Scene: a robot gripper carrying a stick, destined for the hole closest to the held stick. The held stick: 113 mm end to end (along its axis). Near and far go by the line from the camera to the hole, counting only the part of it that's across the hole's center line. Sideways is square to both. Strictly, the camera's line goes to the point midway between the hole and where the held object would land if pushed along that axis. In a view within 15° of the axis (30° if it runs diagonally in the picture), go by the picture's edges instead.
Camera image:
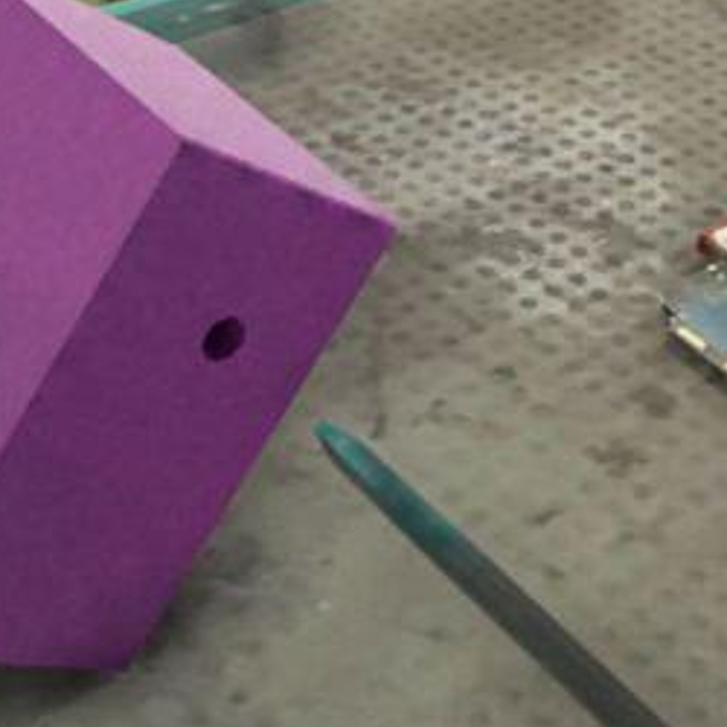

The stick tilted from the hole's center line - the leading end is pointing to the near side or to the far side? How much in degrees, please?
8.3° to the near side
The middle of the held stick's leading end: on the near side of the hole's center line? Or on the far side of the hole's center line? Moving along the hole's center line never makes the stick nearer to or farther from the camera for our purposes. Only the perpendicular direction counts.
Far side
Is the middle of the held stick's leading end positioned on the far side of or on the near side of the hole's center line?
Far side
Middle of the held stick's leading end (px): (320, 428)
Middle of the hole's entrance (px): (224, 339)
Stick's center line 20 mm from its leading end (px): (458, 558)
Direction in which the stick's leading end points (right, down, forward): [-0.68, -0.55, 0.48]
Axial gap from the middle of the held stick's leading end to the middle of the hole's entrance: 11 mm
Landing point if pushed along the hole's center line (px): (262, 370)
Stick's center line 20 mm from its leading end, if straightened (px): (445, 549)
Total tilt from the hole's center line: 8.3°
